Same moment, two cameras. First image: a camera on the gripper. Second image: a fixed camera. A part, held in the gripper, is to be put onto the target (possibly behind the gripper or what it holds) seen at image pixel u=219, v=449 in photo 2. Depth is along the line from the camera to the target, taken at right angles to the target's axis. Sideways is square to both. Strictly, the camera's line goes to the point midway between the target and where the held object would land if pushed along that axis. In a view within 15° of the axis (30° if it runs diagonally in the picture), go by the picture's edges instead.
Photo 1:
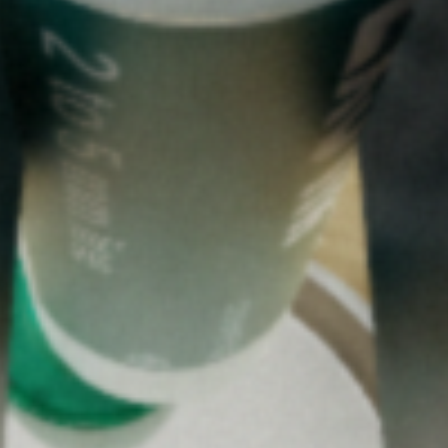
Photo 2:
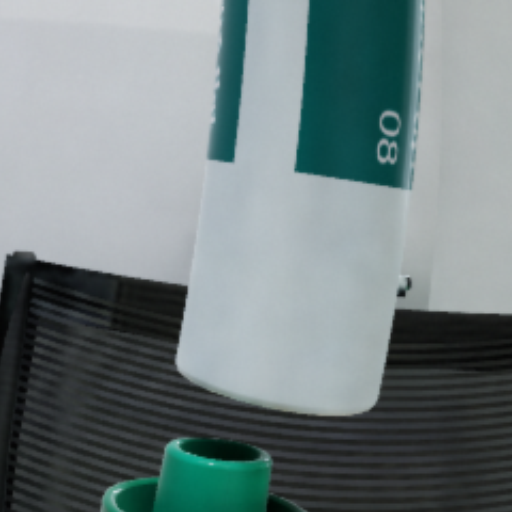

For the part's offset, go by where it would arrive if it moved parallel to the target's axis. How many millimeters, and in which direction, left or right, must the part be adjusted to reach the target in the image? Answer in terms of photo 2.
4 mm, left

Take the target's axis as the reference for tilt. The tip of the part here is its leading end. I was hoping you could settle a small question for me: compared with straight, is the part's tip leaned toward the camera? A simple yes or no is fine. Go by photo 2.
No

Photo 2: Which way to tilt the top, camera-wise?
Away from the camera.

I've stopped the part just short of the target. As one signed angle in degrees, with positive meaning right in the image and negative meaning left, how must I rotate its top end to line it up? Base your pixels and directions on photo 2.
-3°

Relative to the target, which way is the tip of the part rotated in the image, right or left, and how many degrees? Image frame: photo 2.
Left, 3 degrees

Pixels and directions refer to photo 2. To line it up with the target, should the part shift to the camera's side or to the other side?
the camera's side

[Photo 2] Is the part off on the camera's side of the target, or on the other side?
the other side
